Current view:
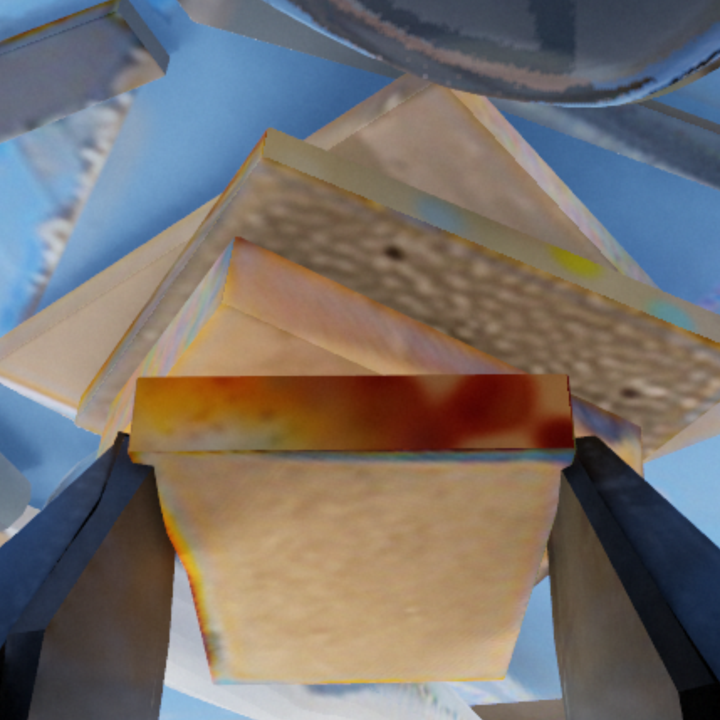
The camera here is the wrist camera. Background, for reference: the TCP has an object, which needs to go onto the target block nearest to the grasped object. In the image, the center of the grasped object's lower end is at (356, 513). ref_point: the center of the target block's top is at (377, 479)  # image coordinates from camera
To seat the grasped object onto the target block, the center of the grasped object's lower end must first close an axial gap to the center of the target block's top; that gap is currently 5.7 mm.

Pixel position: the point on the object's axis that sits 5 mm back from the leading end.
(356, 557)

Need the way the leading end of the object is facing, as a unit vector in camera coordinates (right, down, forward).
[-0.02, -0.76, 0.65]

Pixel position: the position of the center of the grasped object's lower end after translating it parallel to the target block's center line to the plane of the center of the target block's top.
(361, 467)

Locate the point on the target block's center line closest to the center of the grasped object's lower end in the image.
(372, 525)

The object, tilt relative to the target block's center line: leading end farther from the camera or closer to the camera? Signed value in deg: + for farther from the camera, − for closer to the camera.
-3.8

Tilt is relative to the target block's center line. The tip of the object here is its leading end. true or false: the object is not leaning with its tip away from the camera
true

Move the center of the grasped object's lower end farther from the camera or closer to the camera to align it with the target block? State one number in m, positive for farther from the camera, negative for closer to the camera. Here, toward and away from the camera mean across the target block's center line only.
0.002

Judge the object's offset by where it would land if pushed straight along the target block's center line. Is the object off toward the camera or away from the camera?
toward the camera

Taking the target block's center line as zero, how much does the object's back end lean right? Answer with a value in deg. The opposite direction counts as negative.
5.3

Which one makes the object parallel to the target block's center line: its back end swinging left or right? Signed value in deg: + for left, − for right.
5.3
